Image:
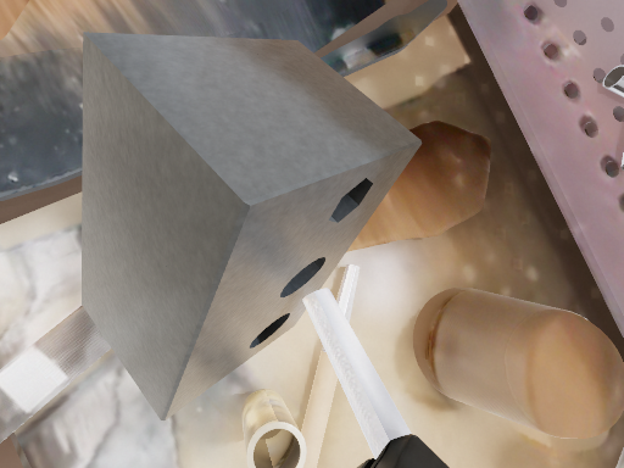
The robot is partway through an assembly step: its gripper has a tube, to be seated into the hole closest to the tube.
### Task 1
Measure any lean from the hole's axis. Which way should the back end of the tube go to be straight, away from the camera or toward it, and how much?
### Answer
Away from the camera, 8 degrees.

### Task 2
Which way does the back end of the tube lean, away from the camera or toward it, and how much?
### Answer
Toward the camera, 8 degrees.

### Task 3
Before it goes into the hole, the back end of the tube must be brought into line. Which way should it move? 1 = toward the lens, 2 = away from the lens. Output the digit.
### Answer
2

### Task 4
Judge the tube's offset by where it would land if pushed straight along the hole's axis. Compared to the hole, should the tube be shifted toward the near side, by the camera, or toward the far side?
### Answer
Toward the near side, 2.1 mm.

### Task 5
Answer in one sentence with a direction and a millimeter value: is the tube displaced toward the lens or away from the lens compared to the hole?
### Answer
It is displaced 2.1 mm away from the lens.

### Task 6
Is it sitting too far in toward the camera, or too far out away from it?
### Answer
Too far out away from it

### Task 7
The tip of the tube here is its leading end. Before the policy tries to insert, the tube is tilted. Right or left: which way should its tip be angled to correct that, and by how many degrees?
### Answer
Left, 15 degrees
